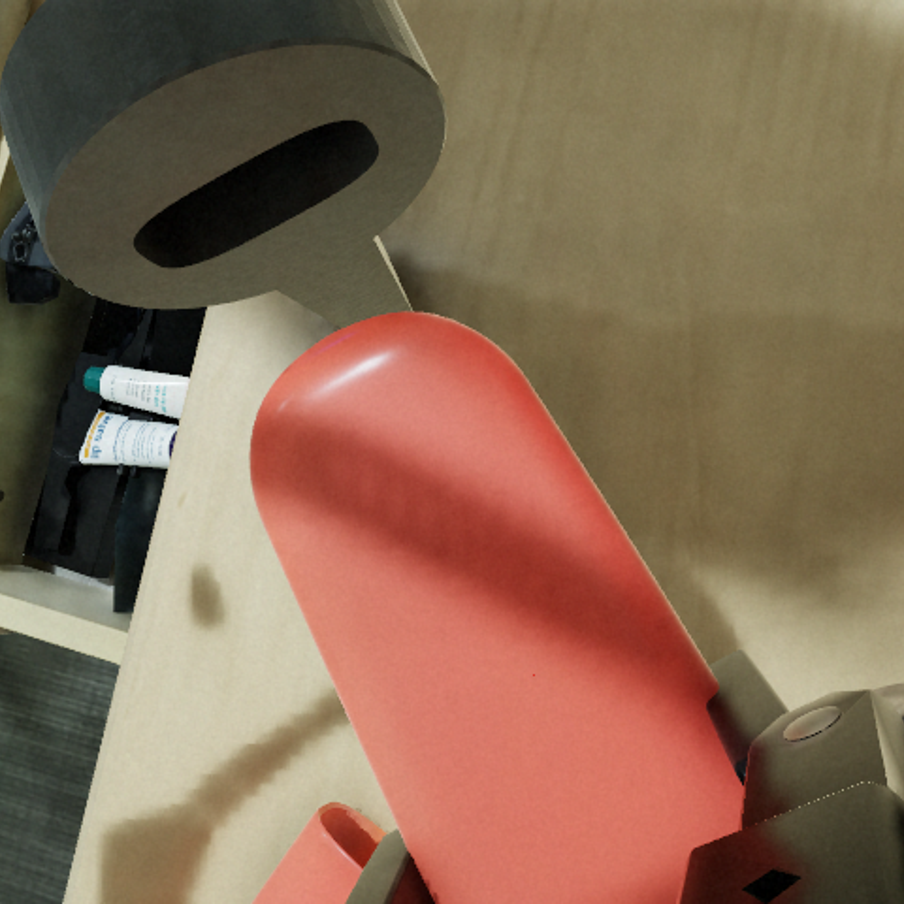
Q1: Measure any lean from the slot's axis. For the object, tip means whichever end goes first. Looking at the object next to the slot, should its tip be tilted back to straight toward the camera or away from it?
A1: Its tip should be tilted back away from the camera.
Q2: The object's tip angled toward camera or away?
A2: toward
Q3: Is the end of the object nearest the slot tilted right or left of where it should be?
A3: left
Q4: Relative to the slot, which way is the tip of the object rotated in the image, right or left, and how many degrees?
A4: Left, 4.7 degrees
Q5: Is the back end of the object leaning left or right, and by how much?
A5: Right, 4.7°
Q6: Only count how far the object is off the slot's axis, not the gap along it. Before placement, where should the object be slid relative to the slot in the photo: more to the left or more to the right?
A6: It should be slid more to the left.
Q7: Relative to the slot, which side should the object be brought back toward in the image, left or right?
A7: Left
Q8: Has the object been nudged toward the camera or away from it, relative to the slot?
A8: Toward it
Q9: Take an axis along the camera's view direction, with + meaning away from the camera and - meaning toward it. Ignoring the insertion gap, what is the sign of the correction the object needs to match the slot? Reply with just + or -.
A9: +
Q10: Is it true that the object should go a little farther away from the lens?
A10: Yes
